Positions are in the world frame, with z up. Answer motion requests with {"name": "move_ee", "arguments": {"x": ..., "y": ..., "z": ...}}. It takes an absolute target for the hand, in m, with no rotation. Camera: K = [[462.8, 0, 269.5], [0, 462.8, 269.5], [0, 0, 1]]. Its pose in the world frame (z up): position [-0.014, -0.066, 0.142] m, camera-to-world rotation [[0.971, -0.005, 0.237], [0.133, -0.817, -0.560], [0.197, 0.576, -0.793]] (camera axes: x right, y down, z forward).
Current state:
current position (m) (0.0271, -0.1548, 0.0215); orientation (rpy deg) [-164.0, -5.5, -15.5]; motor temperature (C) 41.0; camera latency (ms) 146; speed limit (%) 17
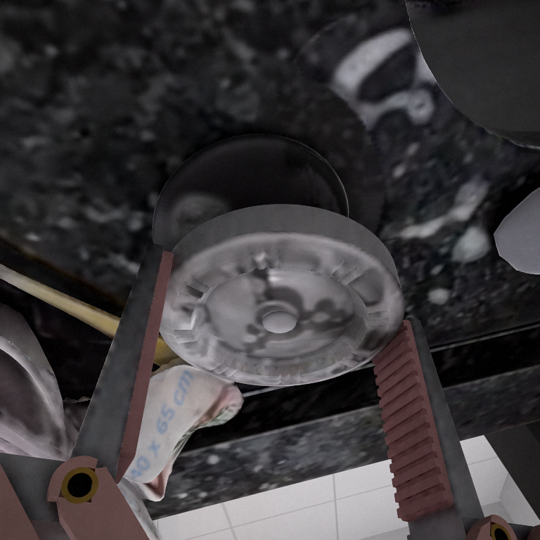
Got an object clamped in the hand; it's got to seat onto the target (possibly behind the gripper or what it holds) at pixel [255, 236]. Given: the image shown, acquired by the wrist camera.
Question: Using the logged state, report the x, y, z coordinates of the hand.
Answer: (0.0271, -0.1548, 0.0215)
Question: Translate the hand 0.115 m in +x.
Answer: {"name": "move_ee", "arguments": {"x": 0.1421, "y": -0.1548, "z": 0.0215}}
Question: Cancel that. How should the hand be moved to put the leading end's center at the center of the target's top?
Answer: {"name": "move_ee", "arguments": {"x": 0.0213, "y": -0.1436, "z": 0.0018}}
